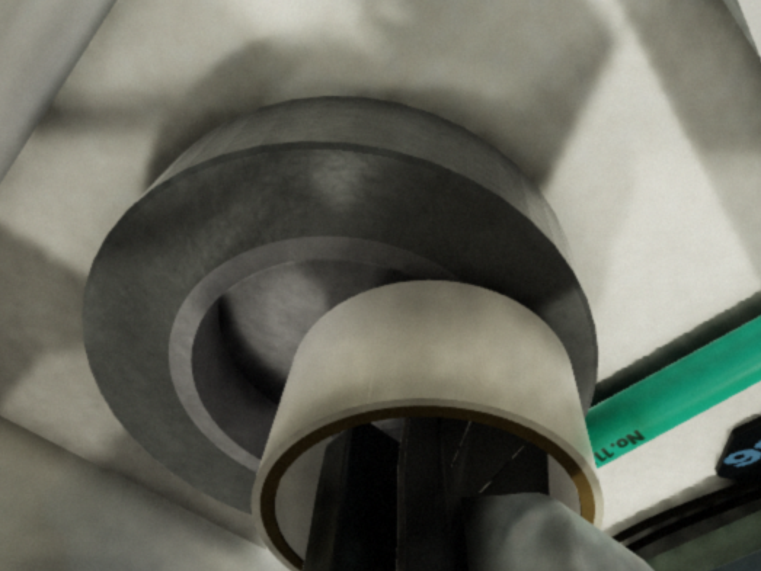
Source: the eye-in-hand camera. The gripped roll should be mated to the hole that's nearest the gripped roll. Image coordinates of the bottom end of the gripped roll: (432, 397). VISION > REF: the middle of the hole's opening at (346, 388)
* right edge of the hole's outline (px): (494, 403)
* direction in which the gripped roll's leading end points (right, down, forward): [0.00, -0.60, 0.80]
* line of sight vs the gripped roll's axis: 44°
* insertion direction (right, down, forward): [0.00, -0.59, 0.81]
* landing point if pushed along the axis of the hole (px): (432, 388)
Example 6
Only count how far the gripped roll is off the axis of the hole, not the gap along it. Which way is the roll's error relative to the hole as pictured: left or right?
Right
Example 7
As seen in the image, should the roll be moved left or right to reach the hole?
Left
